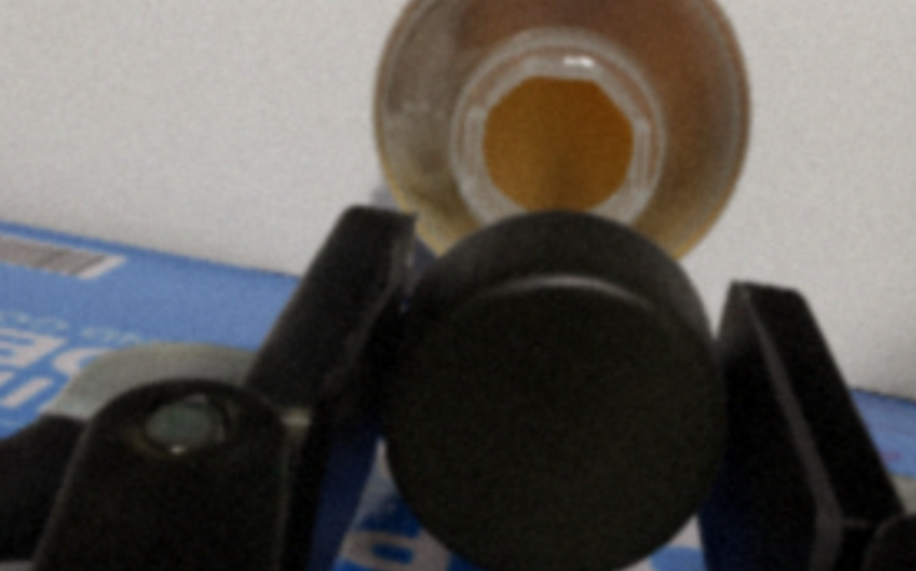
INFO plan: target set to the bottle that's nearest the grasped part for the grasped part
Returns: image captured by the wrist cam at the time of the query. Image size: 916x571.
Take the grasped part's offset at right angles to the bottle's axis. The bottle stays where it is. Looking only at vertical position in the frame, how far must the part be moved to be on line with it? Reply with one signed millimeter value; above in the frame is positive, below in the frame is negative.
+14.2 mm
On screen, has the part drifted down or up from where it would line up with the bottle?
Down
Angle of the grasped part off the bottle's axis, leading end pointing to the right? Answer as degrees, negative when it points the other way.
-1
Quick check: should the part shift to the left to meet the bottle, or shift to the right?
It should shift to the left.
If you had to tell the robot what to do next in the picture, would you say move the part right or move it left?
I'd say move it left.
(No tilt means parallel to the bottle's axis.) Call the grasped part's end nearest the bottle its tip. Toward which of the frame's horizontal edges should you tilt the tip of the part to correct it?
Toward the bottom edge
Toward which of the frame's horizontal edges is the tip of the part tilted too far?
Toward the top edge
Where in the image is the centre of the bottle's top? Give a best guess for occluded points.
(556, 159)
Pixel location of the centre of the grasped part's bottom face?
(555, 360)
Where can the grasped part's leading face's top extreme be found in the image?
(555, 207)
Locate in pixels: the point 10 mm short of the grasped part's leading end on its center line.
(554, 415)
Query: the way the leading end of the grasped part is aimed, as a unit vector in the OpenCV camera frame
[-0.01, -0.17, 0.99]
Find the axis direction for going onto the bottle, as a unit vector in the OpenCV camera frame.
[0.00, 0.01, 1.00]
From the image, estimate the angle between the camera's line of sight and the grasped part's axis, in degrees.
27°
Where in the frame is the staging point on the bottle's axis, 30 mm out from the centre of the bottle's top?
(550, 198)
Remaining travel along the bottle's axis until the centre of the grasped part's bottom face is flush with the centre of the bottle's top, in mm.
Hard to tell when looking along the axis: roughly 27 to 43 mm. A side view would settle it.
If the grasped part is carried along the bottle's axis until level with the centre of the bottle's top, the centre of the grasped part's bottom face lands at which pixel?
(561, 275)
